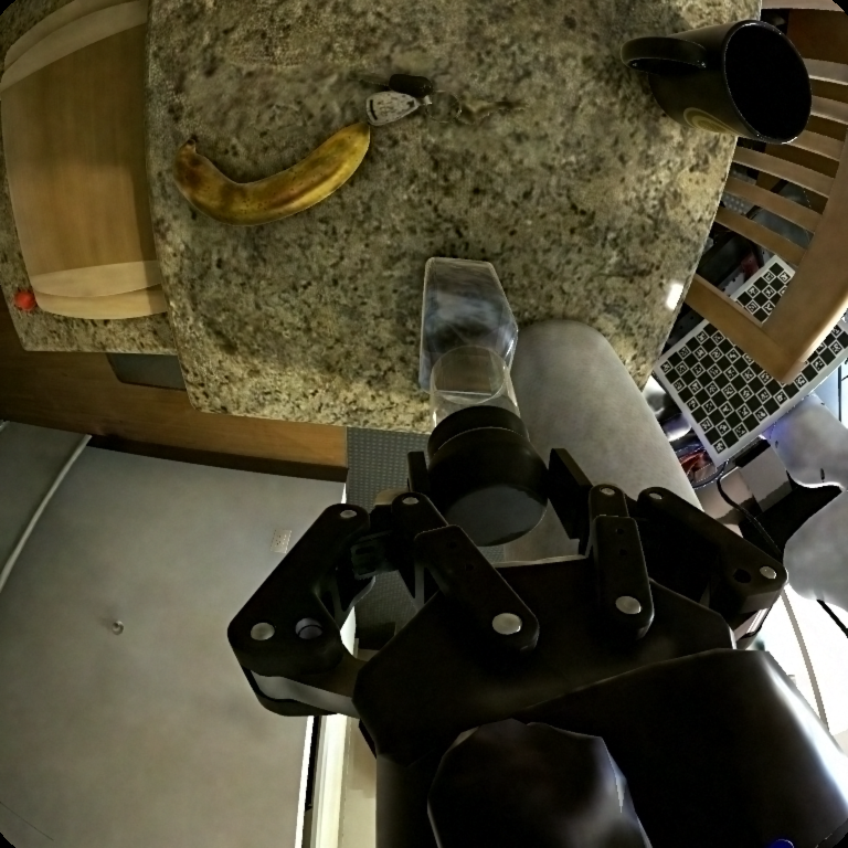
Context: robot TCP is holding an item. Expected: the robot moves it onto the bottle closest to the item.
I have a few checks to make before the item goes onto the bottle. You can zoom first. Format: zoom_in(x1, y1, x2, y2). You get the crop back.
zoom_in(390, 360, 600, 570)
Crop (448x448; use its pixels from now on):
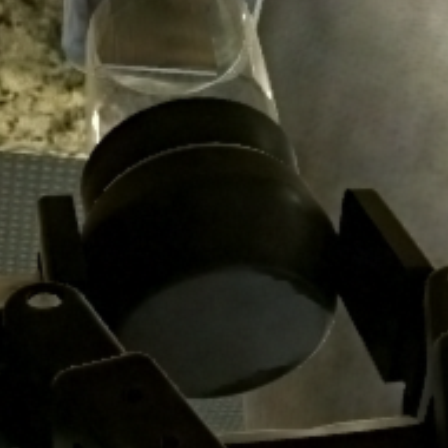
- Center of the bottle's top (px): (183, 142)
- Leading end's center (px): (189, 184)
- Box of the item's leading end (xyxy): [80, 96, 295, 258]
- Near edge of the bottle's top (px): (174, 66)
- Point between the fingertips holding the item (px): (205, 229)
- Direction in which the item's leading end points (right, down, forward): [-0.04, -0.63, 0.77]
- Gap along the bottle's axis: 11.1 mm
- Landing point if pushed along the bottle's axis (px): (185, 149)
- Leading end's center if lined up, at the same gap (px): (187, 177)
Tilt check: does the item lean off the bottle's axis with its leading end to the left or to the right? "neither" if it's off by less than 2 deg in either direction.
Left
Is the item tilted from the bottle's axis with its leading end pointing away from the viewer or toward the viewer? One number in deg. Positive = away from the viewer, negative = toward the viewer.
1
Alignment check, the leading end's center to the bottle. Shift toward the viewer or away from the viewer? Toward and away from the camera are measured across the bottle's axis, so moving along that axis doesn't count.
Toward
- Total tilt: 4 deg
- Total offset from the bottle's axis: 2.2 mm
